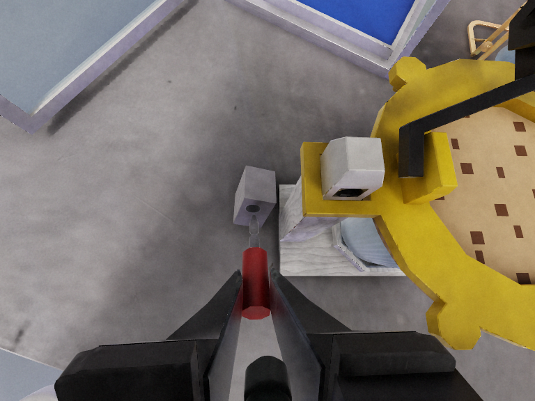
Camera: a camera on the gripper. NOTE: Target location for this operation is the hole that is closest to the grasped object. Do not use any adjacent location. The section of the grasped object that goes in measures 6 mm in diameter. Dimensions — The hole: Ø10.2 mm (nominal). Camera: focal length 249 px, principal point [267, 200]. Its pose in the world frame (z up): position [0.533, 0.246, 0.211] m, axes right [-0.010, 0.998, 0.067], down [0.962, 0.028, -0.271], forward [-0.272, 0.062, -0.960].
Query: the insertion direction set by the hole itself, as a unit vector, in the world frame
[-0.94, 0.00, -0.34]

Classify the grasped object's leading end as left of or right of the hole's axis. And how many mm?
Right, 0.7 mm

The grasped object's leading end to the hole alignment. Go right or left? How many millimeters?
Left, 0.7 mm

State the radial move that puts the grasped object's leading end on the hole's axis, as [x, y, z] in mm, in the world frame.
[0.1, -0.7, -0.2]

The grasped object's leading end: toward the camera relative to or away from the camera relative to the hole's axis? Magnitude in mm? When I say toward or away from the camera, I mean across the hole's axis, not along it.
Toward, 0.2 mm

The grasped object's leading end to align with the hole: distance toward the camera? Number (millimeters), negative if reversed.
-0.2

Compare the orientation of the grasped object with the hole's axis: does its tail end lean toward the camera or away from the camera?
Toward

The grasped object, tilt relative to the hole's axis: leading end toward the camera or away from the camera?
Away
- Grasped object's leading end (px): [253, 216]
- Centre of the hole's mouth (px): [253, 208]
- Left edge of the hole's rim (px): [245, 208]
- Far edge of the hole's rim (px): [252, 212]
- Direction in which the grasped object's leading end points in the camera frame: [-0.06, -0.66, 0.75]
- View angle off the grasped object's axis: 45 degrees
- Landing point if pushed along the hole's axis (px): [254, 208]
